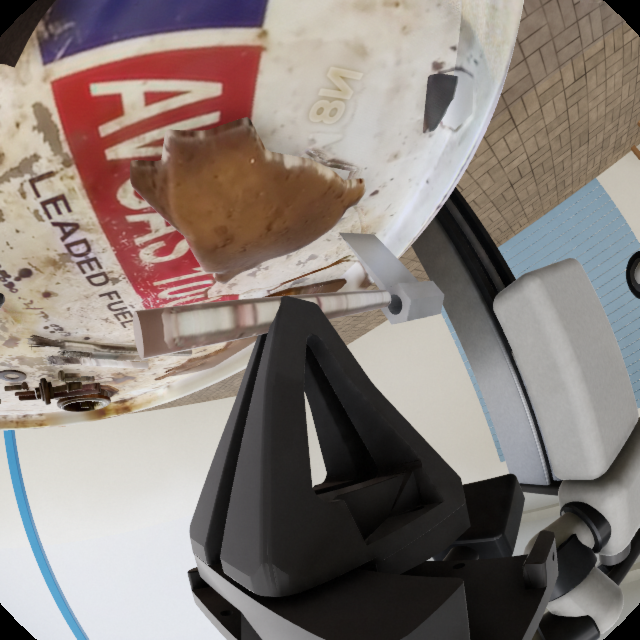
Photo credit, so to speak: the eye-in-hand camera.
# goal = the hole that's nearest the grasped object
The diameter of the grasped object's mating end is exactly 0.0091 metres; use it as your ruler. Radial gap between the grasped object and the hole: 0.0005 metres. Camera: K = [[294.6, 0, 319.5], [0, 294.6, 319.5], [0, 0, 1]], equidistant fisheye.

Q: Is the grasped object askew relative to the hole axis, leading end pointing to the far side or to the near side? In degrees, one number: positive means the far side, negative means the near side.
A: +14
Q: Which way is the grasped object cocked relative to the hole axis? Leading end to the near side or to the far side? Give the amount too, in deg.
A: Far side, 14°
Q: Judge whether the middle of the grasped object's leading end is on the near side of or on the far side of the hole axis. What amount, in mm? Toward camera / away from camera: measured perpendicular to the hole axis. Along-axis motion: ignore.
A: Far side, 2 mm
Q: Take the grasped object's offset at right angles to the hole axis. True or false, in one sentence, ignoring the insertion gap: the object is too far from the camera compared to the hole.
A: True, it is too far from the camera.
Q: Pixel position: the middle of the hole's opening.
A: [394, 304]
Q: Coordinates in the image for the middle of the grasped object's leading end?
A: [384, 298]
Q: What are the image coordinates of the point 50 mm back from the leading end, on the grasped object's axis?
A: [308, 309]
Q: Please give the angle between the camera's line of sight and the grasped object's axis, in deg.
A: 32°
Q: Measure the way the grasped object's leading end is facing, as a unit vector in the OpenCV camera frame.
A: [0.69, -0.13, 0.71]
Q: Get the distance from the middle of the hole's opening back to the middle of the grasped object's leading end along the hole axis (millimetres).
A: 5 mm
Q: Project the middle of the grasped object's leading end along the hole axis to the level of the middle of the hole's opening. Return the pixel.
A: [390, 297]
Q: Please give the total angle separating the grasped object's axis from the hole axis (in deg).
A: 14°
